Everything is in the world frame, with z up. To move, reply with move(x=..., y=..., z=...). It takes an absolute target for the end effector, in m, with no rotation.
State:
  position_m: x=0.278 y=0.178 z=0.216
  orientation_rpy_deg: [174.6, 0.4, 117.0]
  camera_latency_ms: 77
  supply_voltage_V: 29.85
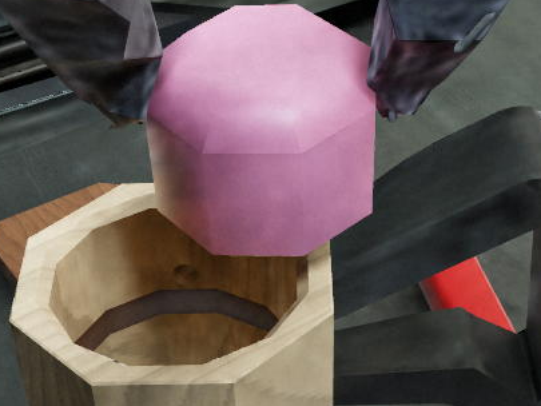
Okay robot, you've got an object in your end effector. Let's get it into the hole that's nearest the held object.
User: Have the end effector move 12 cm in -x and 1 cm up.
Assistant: move(x=0.158, y=0.178, z=0.226)

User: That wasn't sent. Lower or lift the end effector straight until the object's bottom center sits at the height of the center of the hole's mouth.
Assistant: move(x=0.278, y=0.178, z=0.210)
